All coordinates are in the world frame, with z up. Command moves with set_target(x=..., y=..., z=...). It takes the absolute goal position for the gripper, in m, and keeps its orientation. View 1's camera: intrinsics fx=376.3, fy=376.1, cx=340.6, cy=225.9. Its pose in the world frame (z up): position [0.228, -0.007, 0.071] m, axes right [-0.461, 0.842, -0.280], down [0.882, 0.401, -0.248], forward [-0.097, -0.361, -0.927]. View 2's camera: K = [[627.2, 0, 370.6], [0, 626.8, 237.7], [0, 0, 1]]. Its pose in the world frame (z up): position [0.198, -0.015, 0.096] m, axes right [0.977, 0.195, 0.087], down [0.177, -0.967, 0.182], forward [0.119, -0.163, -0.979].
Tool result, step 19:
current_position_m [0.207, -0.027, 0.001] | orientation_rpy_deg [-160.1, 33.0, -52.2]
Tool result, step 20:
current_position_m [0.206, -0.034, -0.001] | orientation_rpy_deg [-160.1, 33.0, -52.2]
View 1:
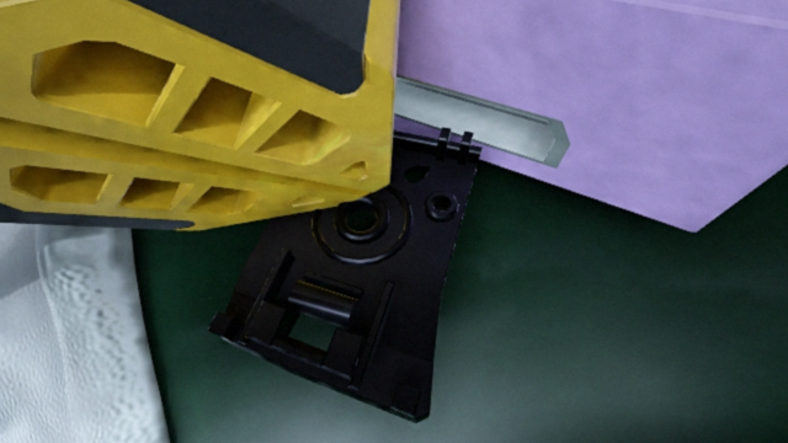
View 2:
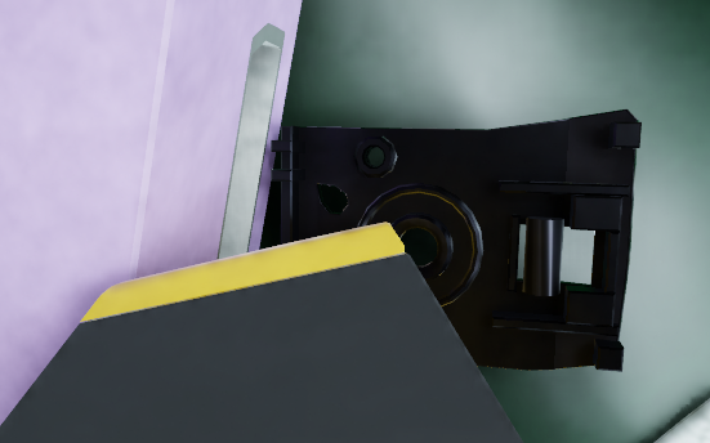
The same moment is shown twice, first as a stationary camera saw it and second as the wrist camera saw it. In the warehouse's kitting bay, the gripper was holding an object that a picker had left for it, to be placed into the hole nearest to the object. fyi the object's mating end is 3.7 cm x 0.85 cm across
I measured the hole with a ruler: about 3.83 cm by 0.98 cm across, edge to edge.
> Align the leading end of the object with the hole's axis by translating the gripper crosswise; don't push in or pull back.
set_target(x=0.205, y=-0.023, z=0.003)
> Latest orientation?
[-160.1, 33.0, -52.2]
